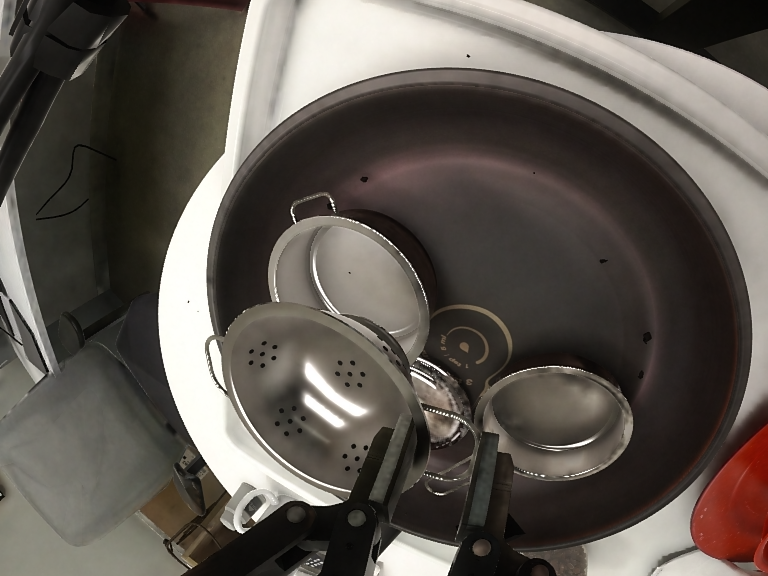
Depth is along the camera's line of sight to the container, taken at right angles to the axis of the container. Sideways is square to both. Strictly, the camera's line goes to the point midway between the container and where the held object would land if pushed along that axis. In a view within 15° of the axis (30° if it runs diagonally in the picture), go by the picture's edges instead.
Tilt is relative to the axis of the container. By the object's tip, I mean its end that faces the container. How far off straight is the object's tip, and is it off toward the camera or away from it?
5°, away from the camera
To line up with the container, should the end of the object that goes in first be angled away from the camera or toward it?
toward
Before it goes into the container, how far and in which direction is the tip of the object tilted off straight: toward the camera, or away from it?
5° away from the camera
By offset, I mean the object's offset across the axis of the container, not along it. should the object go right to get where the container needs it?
no
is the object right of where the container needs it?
yes
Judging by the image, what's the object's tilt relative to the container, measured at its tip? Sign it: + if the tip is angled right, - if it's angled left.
3°
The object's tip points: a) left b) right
b
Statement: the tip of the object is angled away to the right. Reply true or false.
true
